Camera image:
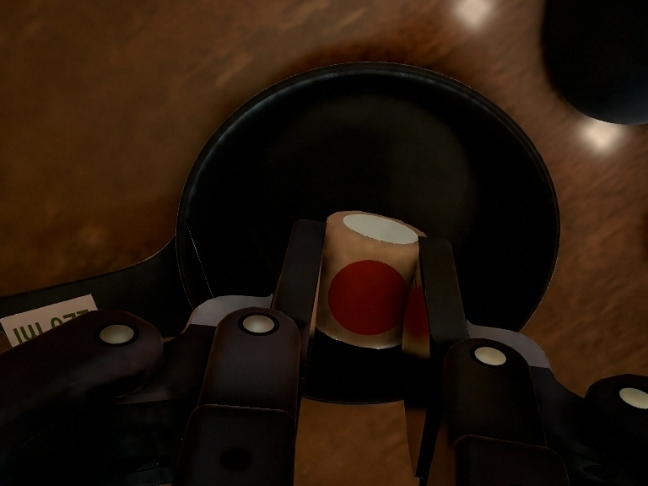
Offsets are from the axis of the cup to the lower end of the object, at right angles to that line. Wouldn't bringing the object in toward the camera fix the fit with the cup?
No

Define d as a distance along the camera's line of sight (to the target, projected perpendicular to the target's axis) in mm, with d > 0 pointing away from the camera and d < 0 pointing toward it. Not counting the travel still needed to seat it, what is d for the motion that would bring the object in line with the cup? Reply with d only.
0.7
